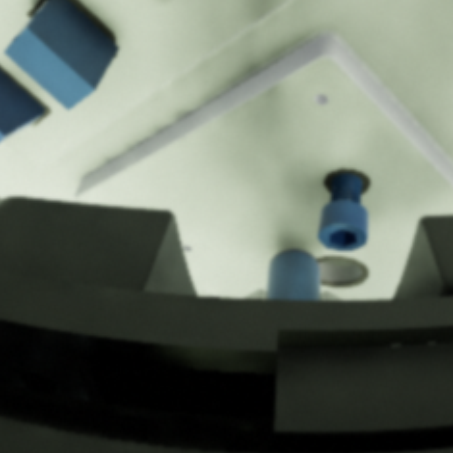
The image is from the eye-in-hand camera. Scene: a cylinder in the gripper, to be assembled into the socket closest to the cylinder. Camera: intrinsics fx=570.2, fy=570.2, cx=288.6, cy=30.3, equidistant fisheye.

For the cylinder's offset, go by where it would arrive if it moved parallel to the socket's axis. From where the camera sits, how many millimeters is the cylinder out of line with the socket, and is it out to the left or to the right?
14.3 mm, to the left

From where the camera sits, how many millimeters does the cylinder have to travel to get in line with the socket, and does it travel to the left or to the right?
14.3 mm, to the right

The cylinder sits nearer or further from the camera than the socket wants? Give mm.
Nearer, 12.0 mm.

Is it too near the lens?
Yes

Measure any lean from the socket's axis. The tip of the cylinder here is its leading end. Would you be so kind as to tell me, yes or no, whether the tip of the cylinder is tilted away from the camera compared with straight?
Yes

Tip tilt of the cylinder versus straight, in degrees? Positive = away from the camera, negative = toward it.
+27°

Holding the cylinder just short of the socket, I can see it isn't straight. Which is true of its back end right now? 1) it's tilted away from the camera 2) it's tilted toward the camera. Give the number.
2

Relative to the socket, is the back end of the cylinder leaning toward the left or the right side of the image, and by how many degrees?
Toward the right side, 5 degrees

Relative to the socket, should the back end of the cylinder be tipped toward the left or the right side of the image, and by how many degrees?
Toward the left side, 5 degrees
